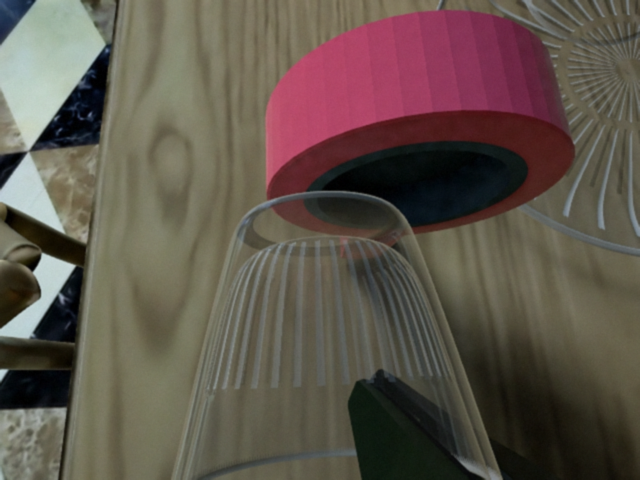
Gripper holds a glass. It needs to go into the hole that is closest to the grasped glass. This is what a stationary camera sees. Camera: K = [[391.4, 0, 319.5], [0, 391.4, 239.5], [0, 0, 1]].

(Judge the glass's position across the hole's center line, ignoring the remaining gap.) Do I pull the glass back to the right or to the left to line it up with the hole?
right

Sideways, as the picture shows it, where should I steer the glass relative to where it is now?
Further right

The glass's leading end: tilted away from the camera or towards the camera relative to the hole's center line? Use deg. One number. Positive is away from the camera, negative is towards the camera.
+2.6

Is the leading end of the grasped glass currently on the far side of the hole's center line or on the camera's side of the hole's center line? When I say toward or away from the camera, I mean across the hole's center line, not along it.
camera's side
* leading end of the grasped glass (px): (321, 225)
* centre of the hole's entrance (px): (409, 196)
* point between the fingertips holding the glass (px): (360, 400)
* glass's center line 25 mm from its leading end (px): (324, 297)
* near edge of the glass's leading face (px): (306, 190)
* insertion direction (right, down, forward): [-0.05, -0.96, 0.28]
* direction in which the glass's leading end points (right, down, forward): [-0.05, -0.95, 0.32]
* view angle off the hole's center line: 68.7 degrees

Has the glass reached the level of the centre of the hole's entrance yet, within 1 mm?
no
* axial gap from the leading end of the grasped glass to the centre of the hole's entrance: 10.3 mm
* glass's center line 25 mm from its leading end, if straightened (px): (324, 298)
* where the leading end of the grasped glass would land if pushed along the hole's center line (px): (319, 197)
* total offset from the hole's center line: 32.6 mm
